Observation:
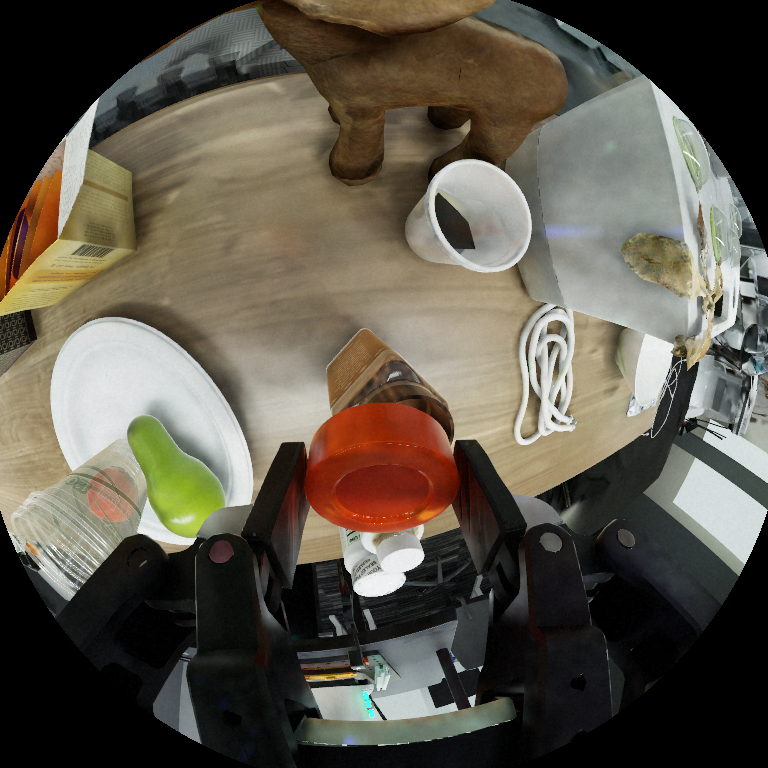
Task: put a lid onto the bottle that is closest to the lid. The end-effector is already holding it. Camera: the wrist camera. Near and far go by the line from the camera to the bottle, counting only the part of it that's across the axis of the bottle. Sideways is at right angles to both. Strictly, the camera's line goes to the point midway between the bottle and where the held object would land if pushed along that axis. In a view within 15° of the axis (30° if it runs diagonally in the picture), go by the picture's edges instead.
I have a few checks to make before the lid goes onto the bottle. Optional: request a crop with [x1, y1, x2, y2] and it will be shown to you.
[190, 310, 490, 610]
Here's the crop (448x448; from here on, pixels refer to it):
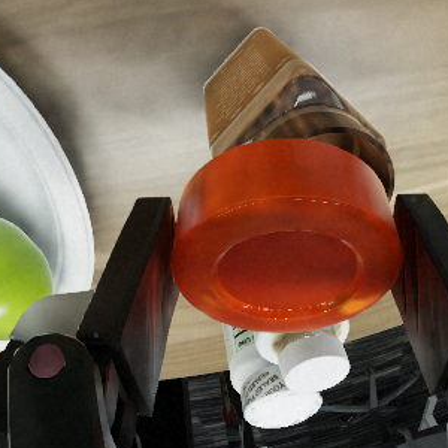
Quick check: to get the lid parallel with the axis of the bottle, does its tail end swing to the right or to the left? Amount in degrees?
Right, 13°
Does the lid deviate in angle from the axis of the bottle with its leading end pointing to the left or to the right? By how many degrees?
Right, 13°
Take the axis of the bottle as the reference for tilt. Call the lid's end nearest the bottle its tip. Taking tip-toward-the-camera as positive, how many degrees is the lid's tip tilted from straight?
7 degrees
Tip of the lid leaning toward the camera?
Yes
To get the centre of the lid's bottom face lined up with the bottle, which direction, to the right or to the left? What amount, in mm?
Right, 12 mm
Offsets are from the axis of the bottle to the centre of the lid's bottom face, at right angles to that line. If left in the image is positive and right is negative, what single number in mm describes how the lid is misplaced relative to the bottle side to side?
+12 mm
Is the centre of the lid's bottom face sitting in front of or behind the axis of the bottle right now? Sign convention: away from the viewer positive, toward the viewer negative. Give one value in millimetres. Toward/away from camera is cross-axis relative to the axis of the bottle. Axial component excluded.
-9
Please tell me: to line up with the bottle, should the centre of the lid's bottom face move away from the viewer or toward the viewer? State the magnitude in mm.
Away, 9 mm
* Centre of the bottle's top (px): [328, 195]
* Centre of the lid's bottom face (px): [284, 222]
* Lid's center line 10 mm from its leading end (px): [287, 260]
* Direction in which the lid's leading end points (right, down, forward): [-0.06, -0.52, 0.85]
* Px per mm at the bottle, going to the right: 4.0
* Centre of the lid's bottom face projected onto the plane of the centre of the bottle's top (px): [271, 189]
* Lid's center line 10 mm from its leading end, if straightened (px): [295, 252]
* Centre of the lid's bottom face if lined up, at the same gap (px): [347, 227]
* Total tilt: 15°
